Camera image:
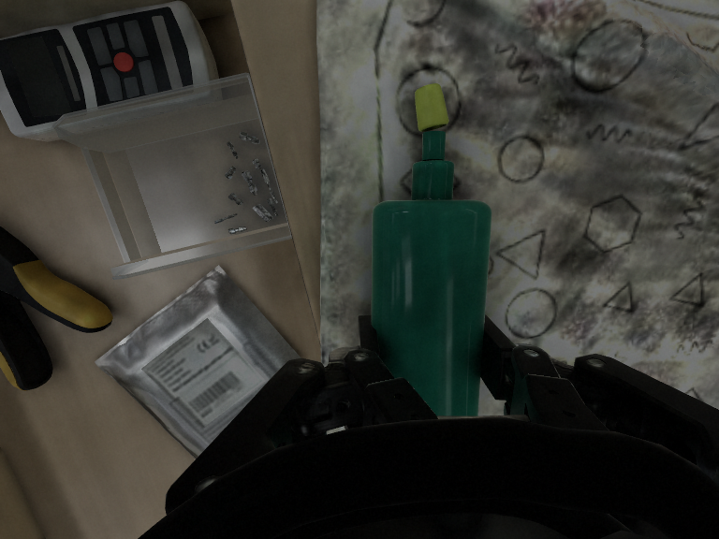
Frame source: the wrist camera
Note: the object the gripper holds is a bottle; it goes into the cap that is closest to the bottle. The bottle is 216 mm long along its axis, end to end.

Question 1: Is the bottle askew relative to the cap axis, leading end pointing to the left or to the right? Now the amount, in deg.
right, 12°
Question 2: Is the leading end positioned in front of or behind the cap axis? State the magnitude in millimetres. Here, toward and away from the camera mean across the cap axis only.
Can't tell exactly from this view: probably between 8 mm in front and 5 mm behind. A closer look or another angle would help.
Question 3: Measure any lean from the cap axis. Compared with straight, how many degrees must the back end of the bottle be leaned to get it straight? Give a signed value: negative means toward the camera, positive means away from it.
+4°
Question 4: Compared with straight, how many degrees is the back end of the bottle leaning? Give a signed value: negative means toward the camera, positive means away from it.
-4°
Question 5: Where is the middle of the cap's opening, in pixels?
(433, 127)
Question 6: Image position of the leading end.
(434, 132)
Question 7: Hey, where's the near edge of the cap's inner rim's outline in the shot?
(433, 126)
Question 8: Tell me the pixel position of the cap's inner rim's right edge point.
(446, 124)
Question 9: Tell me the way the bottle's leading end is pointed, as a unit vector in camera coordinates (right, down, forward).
[0.00, -0.98, -0.19]
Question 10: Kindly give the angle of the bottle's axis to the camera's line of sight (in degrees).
80°
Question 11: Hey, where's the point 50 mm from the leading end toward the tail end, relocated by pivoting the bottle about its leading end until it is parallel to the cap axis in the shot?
(454, 258)
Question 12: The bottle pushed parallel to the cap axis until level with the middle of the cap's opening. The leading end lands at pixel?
(433, 127)
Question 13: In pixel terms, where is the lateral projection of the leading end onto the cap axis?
(434, 133)
